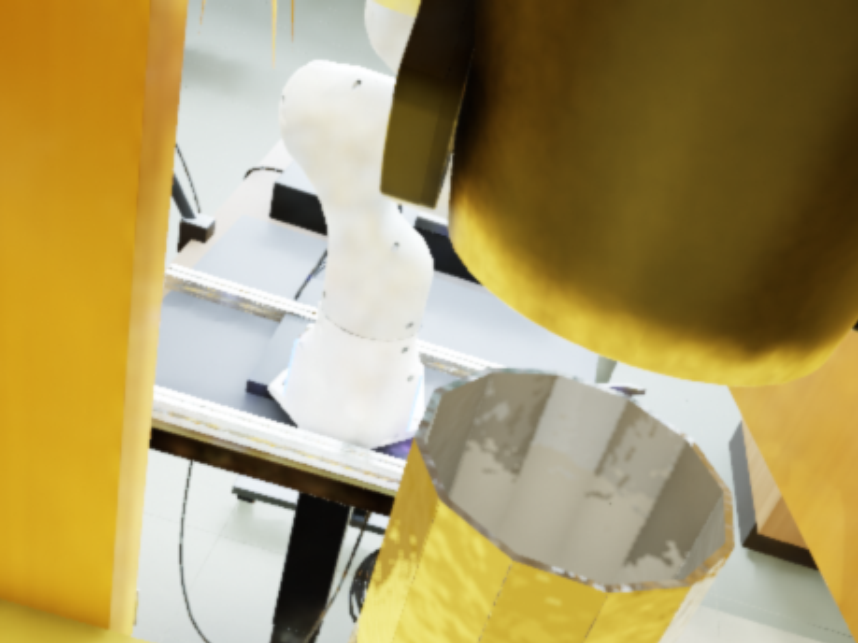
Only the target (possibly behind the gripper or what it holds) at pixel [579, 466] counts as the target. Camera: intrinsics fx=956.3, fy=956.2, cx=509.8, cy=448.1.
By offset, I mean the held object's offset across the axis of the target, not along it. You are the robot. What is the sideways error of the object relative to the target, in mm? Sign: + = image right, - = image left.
-2.9 mm
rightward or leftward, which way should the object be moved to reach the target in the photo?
rightward
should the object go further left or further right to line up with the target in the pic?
further right
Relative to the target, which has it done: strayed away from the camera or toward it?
toward
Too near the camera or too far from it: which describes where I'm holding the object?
Too near the camera.
